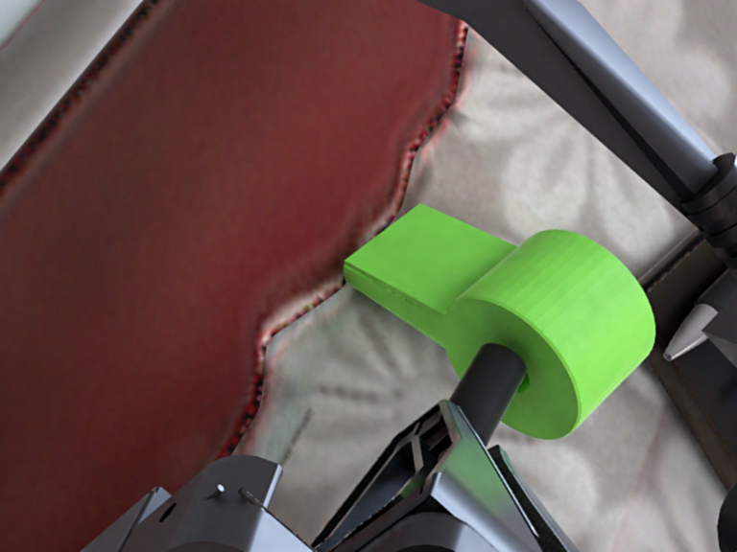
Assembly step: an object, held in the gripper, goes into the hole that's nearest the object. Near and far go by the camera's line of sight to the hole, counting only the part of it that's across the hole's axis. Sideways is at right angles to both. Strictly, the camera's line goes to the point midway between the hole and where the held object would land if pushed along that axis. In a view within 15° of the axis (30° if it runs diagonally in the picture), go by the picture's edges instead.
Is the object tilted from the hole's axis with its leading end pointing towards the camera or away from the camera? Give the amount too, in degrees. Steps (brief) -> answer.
If it were straight, the object would be seen about 58° from end-on
It's seen about 56° from end-on
Its rear end leans 58 - 56 = 2° towards the camera, so its leading end points away from the camera
Answer: away, 2 degrees
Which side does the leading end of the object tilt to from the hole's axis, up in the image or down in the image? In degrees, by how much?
up, 15 degrees
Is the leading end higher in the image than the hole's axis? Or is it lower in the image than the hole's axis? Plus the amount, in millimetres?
higher, 1.9 mm
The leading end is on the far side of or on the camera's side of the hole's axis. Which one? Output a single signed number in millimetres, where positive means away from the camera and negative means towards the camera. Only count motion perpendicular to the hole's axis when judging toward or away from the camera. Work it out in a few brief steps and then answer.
Leading end at (502, 361), hole at (507, 370)
Gap along the axis ≈ 2.8 mm
Pushed straight in, it lands at (511, 353)
Its miss has a component of 14.5 px towards the camera
Scale that way ≈ 2.73 px/mm
Offset = 14.5 / 2.73 = 5.3 mm
Answer: -5.3
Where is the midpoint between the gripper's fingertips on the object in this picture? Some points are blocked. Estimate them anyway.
(450, 447)
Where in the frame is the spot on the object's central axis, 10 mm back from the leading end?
(480, 400)
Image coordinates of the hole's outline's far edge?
(496, 380)
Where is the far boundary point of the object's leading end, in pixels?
(491, 371)
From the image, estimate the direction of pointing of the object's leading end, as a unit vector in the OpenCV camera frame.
[0.47, -0.68, 0.56]
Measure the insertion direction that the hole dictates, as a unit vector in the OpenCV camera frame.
[0.69, -0.53, 0.49]
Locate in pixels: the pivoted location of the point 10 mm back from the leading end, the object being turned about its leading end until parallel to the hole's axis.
(468, 391)
